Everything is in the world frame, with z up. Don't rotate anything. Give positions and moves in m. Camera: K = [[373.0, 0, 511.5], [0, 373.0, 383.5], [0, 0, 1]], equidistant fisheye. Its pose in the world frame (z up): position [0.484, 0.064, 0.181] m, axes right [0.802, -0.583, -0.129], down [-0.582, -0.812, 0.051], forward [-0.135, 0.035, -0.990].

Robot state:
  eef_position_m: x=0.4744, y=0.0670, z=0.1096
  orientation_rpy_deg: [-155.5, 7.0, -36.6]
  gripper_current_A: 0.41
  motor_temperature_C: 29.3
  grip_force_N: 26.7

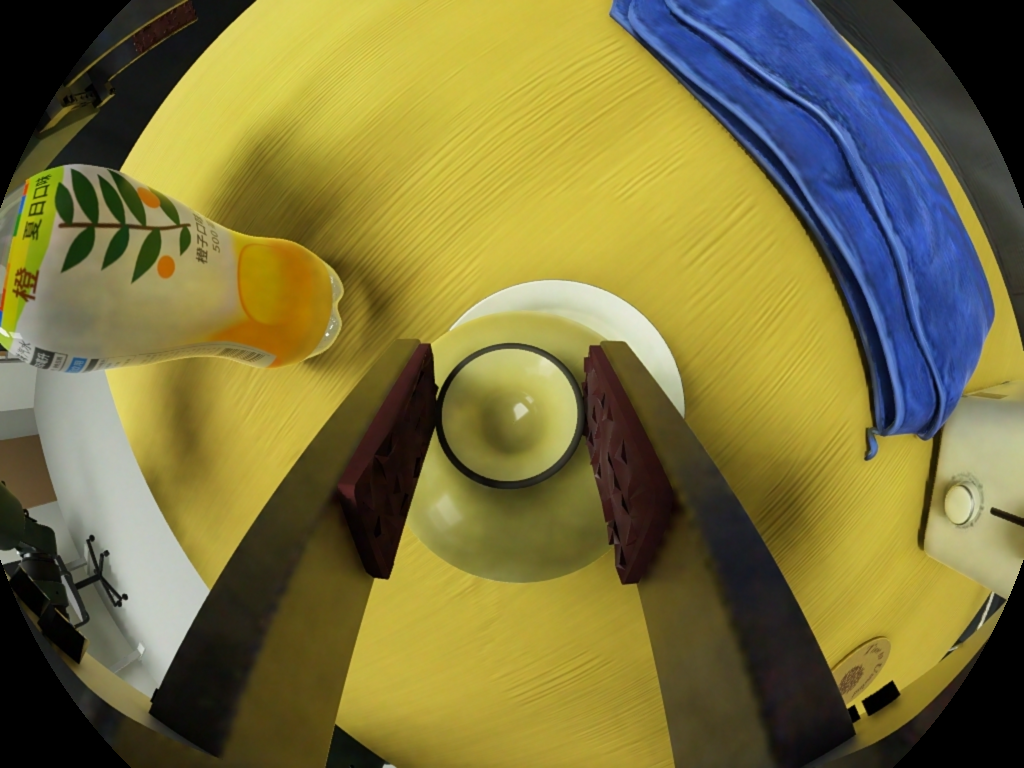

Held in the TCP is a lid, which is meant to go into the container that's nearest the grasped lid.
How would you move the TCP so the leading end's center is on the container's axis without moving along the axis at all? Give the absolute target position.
x=0.4827, y=0.0645, z=0.1096
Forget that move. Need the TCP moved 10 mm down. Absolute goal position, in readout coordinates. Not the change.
x=0.4744, y=0.0670, z=0.0996
